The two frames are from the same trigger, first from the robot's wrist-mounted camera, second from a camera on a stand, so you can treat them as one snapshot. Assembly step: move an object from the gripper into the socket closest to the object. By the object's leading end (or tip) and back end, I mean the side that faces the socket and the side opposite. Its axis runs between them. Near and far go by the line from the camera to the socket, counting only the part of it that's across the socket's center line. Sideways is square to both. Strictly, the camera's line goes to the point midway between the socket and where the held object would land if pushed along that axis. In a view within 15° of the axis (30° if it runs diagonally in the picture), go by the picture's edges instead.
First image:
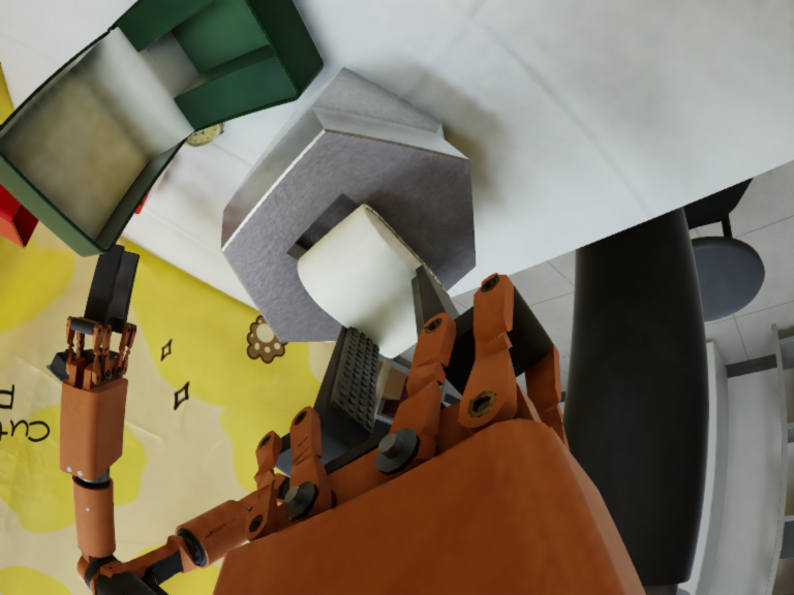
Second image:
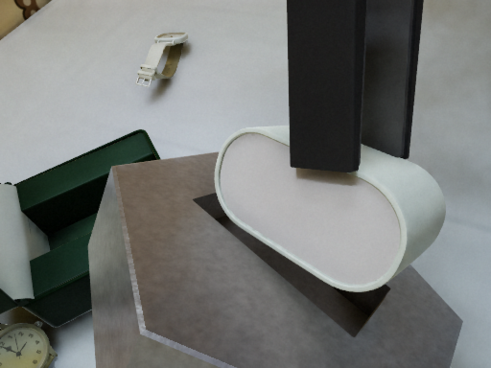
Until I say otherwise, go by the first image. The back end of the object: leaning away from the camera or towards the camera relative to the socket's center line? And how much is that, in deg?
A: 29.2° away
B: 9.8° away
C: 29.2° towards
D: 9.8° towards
D
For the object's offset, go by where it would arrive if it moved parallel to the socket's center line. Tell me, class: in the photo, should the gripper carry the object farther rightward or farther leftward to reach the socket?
It should carry it farther leftward.
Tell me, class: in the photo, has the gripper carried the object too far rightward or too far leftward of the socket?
It has carried it too far rightward.
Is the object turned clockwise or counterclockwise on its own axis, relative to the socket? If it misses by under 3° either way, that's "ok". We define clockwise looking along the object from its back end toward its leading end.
Clockwise
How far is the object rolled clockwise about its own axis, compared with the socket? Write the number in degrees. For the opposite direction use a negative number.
5.1
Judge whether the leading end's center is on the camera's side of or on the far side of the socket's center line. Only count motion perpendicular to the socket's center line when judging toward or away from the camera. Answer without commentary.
Far side
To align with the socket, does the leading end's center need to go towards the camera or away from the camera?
Towards
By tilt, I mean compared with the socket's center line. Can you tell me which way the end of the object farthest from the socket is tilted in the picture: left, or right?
Left
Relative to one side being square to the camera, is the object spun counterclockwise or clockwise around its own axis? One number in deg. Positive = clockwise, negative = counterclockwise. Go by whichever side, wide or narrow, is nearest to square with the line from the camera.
-25.6
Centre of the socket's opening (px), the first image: (365, 258)
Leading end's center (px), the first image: (375, 265)
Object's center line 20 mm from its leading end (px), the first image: (381, 286)
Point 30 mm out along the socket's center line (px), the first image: (381, 294)
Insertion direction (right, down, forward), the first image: [-0.33, -0.66, 0.68]
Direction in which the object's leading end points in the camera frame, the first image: [-0.20, -0.58, 0.79]
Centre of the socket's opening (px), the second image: (292, 244)
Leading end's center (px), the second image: (309, 240)
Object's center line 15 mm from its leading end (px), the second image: (321, 206)
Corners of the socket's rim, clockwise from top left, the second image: (191, 199), (252, 182), (391, 289), (354, 338)
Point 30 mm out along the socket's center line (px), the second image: (328, 182)
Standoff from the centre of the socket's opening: 5 mm
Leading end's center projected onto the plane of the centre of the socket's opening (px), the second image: (303, 250)
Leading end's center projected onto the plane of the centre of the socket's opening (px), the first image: (372, 260)
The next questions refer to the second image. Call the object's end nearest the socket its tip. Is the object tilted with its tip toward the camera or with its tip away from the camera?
It's tilted 2.0° with its tip toward the camera.
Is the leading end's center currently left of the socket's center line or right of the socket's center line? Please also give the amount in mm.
5 mm right
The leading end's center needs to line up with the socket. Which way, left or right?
Left
